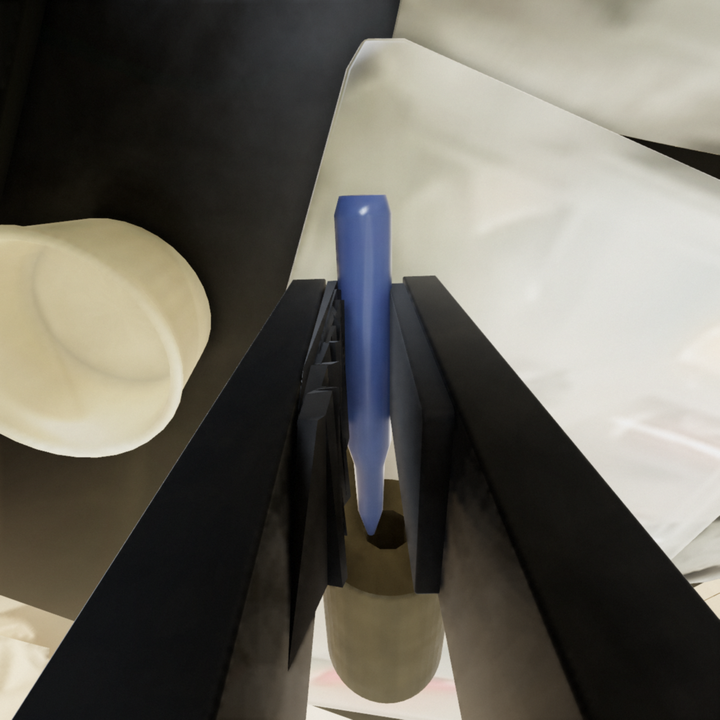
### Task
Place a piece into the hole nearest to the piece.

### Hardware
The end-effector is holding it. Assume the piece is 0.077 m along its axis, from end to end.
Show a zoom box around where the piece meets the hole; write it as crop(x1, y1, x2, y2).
crop(270, 410, 500, 640)
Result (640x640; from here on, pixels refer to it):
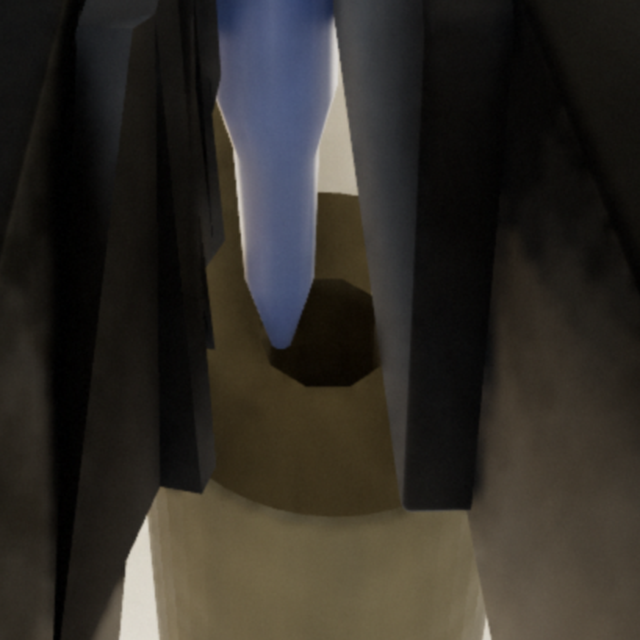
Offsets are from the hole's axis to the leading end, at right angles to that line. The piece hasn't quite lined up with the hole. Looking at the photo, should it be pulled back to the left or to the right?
It should be pulled back to the right.
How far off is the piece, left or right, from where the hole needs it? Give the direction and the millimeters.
4.0 mm left
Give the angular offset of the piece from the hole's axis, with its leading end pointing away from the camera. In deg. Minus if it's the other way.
-4
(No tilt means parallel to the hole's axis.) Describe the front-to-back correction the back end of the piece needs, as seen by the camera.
Leaning toward the camera
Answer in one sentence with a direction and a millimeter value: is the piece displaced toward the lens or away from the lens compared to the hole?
It is displaced 3.8 mm toward the lens.
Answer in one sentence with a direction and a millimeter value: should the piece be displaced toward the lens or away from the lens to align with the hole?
It should be displaced 3.8 mm away from the lens.
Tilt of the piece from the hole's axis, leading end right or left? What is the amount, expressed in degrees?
Right, 1°
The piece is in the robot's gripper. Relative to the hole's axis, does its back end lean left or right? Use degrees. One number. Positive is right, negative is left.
-1
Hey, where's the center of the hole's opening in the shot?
(324, 330)
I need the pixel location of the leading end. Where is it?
(281, 340)
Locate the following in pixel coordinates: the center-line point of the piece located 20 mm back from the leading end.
(276, 159)
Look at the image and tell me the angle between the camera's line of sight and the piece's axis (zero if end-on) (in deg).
43°
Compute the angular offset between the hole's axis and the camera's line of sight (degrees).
39°
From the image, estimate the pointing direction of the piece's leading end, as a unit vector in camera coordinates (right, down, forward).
[0.03, 0.91, 0.41]
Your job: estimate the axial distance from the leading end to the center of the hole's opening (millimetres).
3.2 mm
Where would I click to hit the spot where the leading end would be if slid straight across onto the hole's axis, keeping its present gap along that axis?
(325, 306)
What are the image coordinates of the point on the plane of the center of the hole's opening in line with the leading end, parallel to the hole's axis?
(281, 364)
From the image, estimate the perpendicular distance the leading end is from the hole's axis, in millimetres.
5.5 mm
